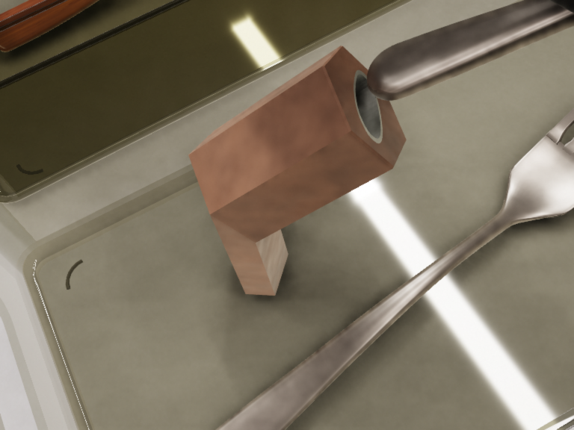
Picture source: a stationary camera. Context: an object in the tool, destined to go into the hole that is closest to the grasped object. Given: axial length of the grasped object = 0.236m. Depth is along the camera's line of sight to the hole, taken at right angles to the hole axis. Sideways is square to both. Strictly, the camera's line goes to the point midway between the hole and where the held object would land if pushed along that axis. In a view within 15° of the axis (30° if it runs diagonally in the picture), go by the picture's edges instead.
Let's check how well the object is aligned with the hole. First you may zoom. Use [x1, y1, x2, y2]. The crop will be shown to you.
[290, 0, 540, 250]
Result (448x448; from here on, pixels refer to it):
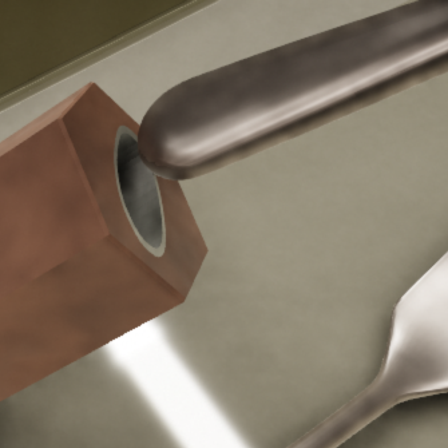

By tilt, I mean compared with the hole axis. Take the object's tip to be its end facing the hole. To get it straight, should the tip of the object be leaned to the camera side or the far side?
Lean it 4.9° to the far side.

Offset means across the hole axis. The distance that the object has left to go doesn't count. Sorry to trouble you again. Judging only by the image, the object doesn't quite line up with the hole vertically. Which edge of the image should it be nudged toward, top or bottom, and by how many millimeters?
Bottom, 4.8 mm

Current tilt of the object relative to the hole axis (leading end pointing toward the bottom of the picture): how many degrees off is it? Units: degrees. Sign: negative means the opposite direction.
-9.7

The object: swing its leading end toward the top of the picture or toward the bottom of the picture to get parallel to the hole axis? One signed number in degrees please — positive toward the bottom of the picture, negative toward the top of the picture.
+9.7
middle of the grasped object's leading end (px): [138, 149]
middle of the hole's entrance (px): [139, 187]
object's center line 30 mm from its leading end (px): [340, 68]
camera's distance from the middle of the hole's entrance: 19.7 cm
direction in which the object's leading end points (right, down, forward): [-0.86, 0.29, 0.42]
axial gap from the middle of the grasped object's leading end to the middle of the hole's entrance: 2.7 mm
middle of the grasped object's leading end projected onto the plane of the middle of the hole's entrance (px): [123, 158]
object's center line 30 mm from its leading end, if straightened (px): [321, 35]
